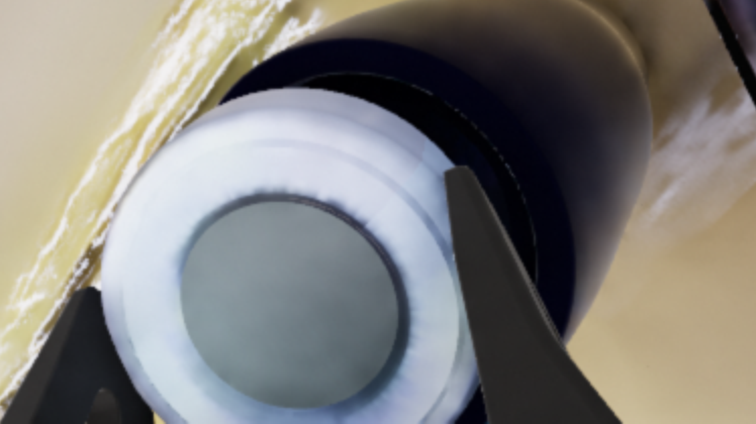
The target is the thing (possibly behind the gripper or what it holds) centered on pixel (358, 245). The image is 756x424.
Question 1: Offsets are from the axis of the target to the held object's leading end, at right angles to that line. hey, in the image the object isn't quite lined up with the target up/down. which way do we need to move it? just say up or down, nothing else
down
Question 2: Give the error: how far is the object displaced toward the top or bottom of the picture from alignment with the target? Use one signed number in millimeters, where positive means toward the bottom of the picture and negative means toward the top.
-1.1 mm
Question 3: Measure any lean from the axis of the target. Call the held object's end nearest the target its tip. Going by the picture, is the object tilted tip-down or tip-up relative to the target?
tip-up
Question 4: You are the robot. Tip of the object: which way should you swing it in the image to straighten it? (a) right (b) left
a
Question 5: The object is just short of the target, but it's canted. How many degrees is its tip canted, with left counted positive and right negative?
+14°
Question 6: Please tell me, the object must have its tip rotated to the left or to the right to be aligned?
To the right.
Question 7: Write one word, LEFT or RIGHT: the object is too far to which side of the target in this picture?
LEFT
